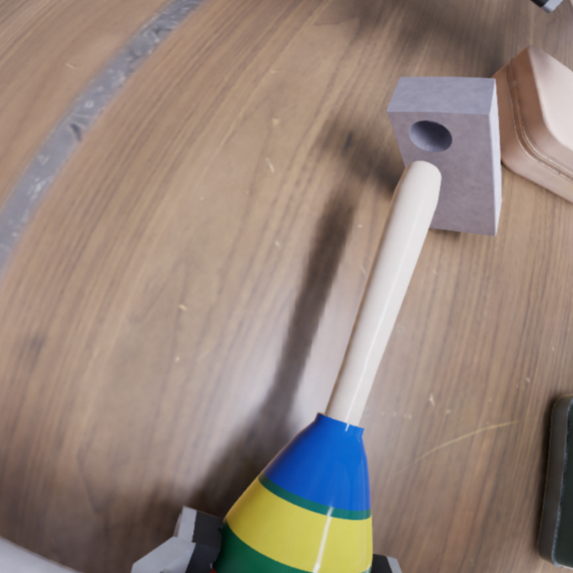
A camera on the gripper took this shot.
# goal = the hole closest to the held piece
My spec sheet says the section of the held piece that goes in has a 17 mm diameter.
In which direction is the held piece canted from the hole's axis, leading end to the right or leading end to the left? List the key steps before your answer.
Leading end at [425, 168]
50 mm back along its center line: [388, 279]
If it were straight, that would be at [394, 274]
The difference has a component of 4.4 px to the left
At about 2.84 px/mm, that's 4.4 / 2.84 = 1.5 mm
Its rear end leans asin(1.5 / 50) = 2° that way, so its leading end points to the right
=> right
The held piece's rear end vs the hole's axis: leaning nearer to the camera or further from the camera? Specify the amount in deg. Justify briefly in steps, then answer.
If it were straight, the held piece would be seen about 49° from end-on
It's seen about 56° from end-on
Its rear end leans 56 - 49 = 7° further from the camera, so its leading end points nearer to the camera
=> further, 7°
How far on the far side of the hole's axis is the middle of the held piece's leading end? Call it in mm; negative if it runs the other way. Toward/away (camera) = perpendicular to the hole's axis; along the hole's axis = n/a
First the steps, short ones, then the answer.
Leading end at [425, 168], hole at [430, 136]
Gap along the axis ≈ 14.4 mm
Pushed straight in, it lands at [432, 144]
Its miss has a component of 6.7 px further from the camera
Scale that way ≈ 1.62 px/mm
Offset = 6.7 / 1.62 = 4.1 mm
=> +4.1
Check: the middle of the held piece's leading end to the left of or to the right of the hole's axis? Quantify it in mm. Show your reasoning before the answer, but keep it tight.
Leading end at [425, 168], hole at [430, 136]
Gap along the axis ≈ 14.4 mm
Pushed straight in, it lands at [432, 144]
Its miss has a component of 3.8 px to the right
Scale that way ≈ 2.43 px/mm
Offset = 3.8 / 2.43 = 1.6 mm
=> right, 1.6 mm
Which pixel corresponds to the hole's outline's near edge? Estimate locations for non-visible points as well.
[434, 121]
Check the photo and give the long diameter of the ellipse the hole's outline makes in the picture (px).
45 px
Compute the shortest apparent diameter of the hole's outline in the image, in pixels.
30 px
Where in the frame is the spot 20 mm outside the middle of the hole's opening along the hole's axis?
[420, 171]
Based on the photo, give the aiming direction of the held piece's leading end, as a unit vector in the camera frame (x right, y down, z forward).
[0.33, -0.94, 0.10]
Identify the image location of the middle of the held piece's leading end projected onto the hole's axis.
[423, 160]
